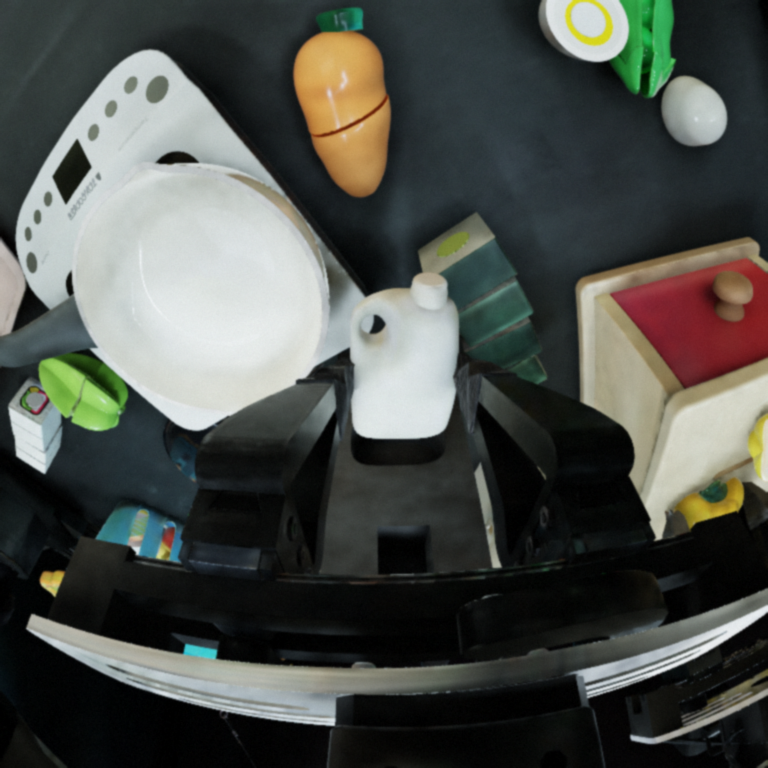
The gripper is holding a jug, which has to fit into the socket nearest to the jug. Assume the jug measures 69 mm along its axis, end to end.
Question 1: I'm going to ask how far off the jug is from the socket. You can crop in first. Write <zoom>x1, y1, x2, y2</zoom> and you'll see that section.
<zoom>230, 200, 580, 550</zoom>
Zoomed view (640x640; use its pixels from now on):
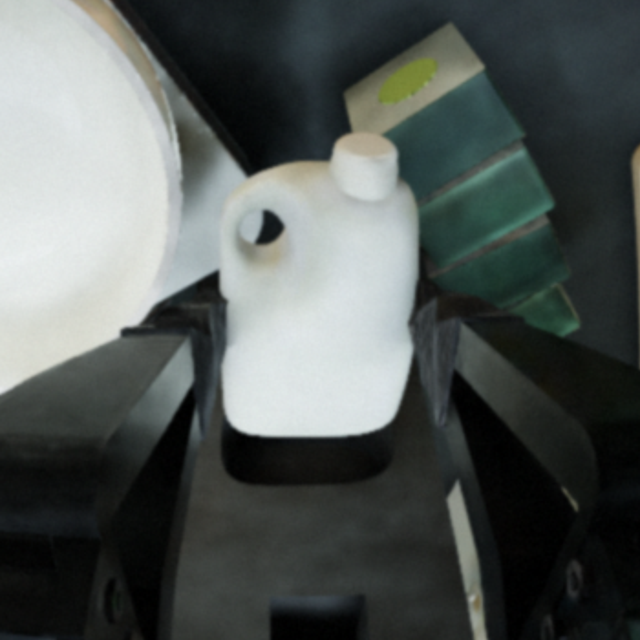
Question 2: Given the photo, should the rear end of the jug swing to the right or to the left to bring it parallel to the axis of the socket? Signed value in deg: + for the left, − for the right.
1
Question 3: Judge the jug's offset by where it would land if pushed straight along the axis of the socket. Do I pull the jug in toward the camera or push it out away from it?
Push it out away from the camera, 1.8 mm.
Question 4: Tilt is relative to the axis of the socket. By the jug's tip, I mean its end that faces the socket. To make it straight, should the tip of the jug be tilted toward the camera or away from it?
The tip should be tilted 2° toward the camera.
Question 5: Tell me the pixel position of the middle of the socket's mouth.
[307, 439]
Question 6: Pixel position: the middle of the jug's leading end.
[310, 394]
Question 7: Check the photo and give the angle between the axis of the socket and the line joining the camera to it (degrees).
40
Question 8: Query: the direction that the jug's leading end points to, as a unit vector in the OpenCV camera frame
[-0.03, 0.72, 0.69]
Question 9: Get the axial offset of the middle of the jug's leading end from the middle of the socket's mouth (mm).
18.7
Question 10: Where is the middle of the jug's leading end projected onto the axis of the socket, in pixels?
[310, 389]
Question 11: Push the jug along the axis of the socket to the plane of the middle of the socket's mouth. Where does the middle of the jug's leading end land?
[307, 444]
